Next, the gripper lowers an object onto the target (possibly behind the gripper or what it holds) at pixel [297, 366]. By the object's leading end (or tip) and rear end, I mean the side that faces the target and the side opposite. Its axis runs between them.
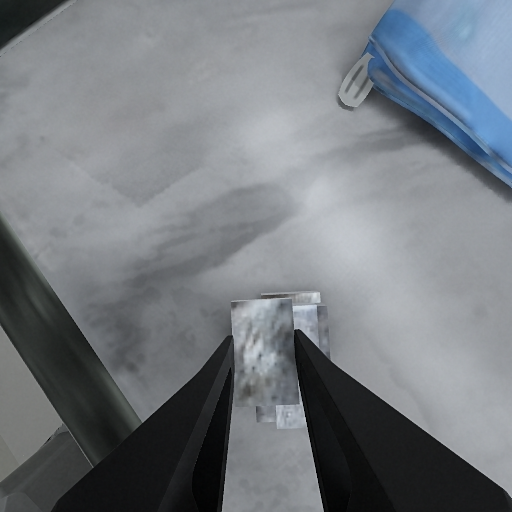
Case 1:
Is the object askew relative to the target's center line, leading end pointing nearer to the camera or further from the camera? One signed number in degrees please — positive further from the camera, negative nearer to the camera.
+3

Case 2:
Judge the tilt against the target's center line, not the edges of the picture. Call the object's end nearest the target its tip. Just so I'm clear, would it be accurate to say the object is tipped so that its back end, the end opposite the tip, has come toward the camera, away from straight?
Yes

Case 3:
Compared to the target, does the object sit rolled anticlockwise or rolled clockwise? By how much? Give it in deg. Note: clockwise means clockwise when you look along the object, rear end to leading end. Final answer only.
1° anticlockwise

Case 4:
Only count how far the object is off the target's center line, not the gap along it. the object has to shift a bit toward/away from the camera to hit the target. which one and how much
away, 22 mm

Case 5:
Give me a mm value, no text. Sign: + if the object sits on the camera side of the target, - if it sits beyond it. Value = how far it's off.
22

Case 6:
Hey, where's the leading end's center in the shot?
(264, 348)

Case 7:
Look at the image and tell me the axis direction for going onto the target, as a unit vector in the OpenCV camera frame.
[0.02, 0.04, 1.00]

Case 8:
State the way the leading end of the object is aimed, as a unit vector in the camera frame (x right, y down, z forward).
[0.03, 0.09, 1.00]

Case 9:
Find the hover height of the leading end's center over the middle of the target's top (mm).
18

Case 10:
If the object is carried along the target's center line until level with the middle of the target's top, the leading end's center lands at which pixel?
(263, 336)

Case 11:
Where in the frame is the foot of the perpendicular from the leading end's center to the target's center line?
(302, 383)
